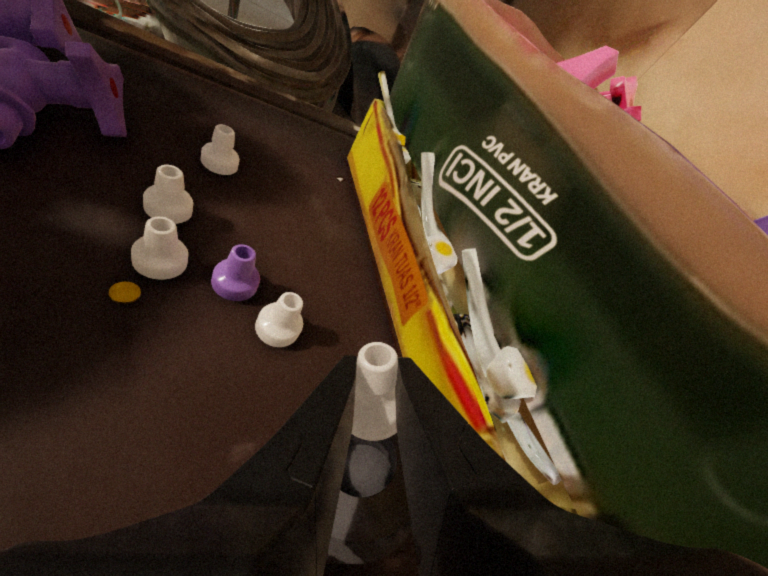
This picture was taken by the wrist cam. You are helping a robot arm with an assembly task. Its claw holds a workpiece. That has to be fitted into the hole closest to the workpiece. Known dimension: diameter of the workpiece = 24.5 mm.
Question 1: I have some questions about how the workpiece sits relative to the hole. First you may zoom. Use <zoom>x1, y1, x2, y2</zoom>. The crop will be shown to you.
<zoom>260, 290, 510, 540</zoom>
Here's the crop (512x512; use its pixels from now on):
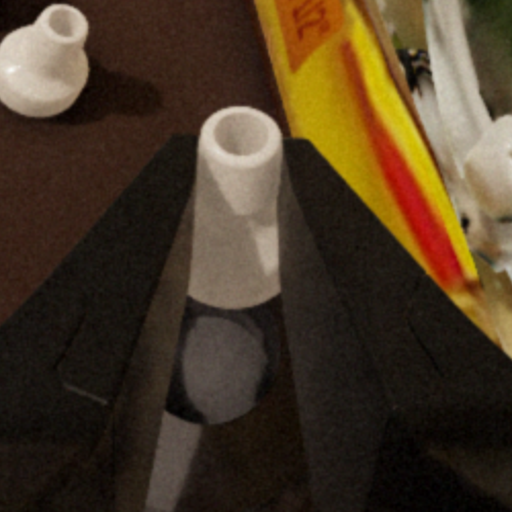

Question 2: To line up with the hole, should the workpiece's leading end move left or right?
left

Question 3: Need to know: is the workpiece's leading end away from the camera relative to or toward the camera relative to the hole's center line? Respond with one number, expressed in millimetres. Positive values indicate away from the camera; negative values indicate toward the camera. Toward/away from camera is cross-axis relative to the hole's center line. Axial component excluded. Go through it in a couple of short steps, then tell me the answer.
Leading end at (231, 242), hole at (209, 343)
Gap along the axis ≈ 19.6 mm
Pushed straight in, it lands at (226, 297)
Its miss has a component of 47.3 px away from the camera
Scale that way ≈ 5.35 px/mm
Offset = 47.3 / 5.35 = 8.8 mm
Answer: 8.8

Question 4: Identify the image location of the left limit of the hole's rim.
(137, 338)

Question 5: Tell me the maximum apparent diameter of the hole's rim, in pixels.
149 px

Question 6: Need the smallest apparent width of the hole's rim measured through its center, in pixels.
143 px

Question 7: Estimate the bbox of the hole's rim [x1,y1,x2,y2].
[136, 275, 279, 424]

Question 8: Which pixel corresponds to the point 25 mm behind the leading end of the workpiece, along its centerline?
(240, 148)

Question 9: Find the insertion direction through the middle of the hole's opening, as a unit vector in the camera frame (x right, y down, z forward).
[-0.07, 0.78, 0.62]

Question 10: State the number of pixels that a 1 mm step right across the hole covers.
5.5

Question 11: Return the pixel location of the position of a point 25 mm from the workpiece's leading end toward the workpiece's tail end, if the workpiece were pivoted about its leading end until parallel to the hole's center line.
(240, 151)
